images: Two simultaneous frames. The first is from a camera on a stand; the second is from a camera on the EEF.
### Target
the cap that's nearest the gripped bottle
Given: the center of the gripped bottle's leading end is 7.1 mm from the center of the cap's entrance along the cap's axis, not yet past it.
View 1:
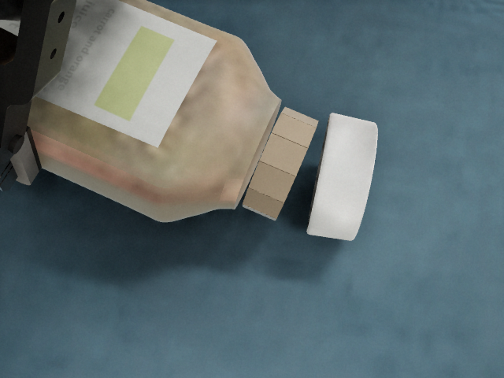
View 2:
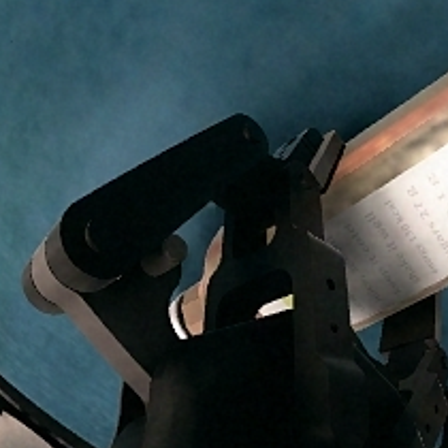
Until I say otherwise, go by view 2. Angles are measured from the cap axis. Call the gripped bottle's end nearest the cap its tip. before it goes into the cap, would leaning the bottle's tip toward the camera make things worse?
no
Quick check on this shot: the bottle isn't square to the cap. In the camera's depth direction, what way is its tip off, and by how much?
Away from the camera, 4°
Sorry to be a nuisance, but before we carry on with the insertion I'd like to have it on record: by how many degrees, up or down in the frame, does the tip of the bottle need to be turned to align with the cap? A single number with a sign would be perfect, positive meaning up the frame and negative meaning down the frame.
-12°
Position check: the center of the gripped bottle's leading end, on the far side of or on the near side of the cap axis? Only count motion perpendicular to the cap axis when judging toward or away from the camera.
near side
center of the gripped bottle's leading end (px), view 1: (296, 171)
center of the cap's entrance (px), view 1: (318, 173)
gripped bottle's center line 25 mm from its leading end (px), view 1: (226, 141)
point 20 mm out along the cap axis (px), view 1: (260, 162)
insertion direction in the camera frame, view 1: [0.98, 0.19, -0.09]
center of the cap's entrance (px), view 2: (210, 323)
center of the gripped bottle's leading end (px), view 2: (210, 317)
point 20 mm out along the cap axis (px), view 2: (234, 300)
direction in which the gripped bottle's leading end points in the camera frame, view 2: [-0.75, 0.51, 0.41]
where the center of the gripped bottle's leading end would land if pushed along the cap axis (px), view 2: (202, 325)
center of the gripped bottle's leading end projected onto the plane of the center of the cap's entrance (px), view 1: (318, 175)
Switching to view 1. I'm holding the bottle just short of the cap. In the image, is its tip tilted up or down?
Down
